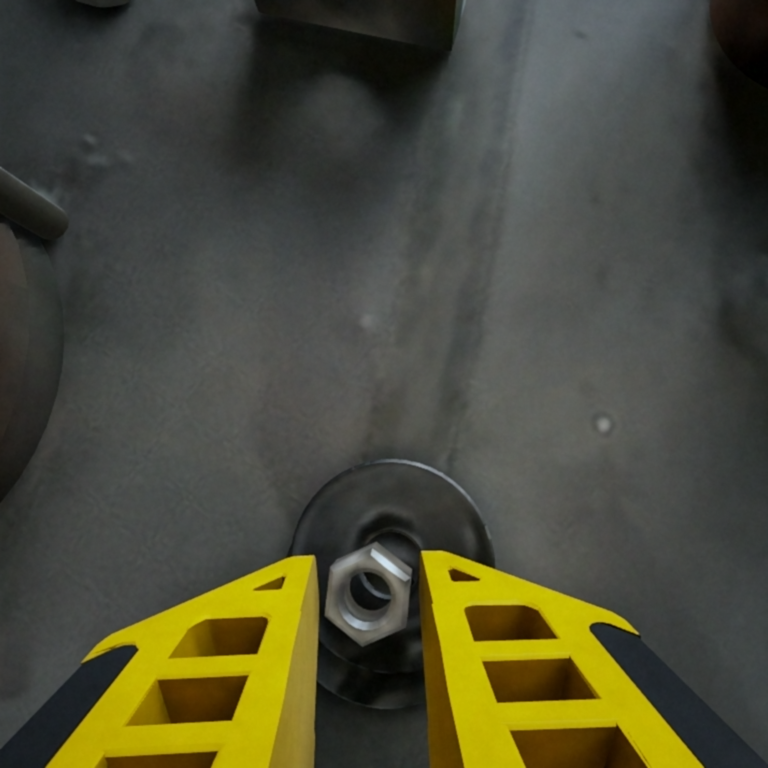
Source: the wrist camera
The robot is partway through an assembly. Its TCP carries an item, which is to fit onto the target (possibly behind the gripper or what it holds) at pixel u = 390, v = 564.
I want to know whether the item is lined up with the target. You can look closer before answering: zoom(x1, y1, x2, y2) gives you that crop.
zoom(180, 368, 580, 768)
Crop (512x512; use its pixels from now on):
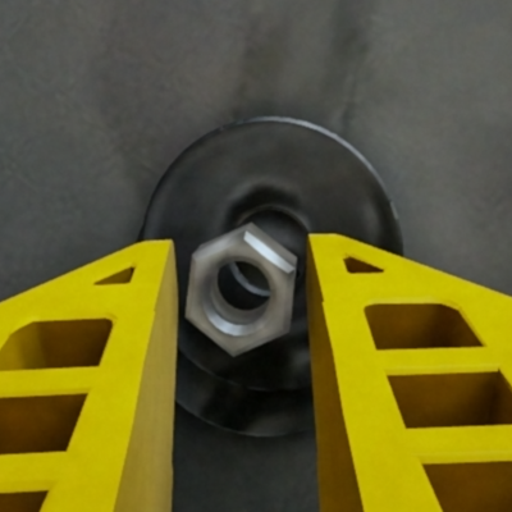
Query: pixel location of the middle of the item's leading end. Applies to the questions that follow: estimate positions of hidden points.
(245, 280)
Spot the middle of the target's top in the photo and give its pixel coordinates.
(269, 250)
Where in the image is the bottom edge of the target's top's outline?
(270, 393)
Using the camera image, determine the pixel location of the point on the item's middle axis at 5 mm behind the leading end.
(241, 289)
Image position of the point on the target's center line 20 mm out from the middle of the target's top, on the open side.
(261, 285)
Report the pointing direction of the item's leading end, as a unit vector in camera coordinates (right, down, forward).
[0.10, 0.13, 0.99]
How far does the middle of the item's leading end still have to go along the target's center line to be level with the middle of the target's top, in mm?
Hard to tell from nearly end-on: roughly 4 to 16 mm. A look from the side would settle it.
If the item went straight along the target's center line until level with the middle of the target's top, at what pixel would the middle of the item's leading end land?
(248, 271)
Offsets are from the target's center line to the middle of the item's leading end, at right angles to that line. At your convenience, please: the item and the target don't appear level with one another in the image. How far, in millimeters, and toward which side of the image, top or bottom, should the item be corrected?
Toward the top, 3.3 mm
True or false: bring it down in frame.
False
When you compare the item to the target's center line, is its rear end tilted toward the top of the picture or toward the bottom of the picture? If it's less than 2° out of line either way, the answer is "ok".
ok
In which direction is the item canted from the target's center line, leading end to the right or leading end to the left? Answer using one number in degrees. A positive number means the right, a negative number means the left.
2
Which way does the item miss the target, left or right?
left
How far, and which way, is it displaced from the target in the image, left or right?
3.5 mm left
